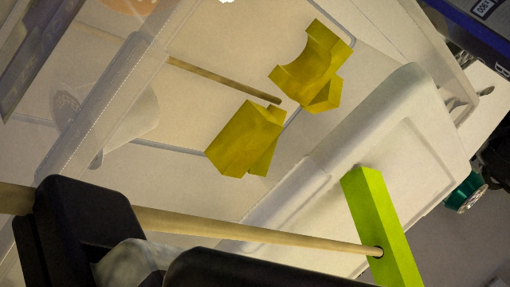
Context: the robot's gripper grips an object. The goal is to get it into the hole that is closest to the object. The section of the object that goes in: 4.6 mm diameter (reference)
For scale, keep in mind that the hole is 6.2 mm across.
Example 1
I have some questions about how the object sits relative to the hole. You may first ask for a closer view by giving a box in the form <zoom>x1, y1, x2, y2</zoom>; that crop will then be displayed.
<zoom>320, 187, 420, 287</zoom>
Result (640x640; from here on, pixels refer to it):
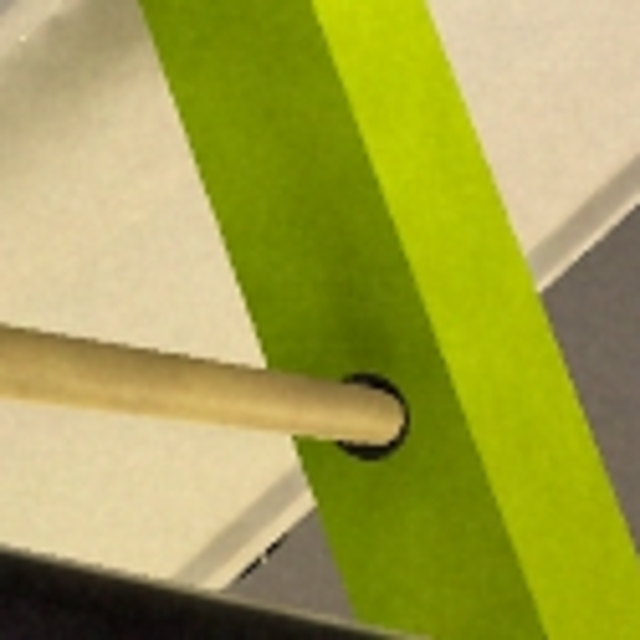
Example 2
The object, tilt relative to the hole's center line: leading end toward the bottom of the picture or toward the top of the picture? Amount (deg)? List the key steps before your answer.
Leading end at (383, 417)
50 mm back along its center line: (128, 380)
If it were straight, that would be at (145, 452)
The difference has a component of 74.5 px toward the top of the picture
At about 14.79 px/mm, that's 74.5 / 14.79 = 5.0 mm
Its tail end leans asin(5.0 / 50) = 6° that way, so its leading end points toward the bottom of the picture
So: down, 6°
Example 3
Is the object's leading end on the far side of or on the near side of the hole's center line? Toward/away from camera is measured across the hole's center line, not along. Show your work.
Leading end at (383, 417), hole at (367, 416)
Gap along the axis ≈ 2.8 mm
Pushed straight in, it lands at (394, 415)
Its miss has a component of 27.3 px to the near side
Scale that way ≈ 11.61 px/mm
Offset = 27.3 / 11.61 = 2.4 mm
So: near side
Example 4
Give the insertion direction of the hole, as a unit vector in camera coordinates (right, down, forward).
[0.54, 0.13, 0.83]
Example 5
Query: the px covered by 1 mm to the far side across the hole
11.6
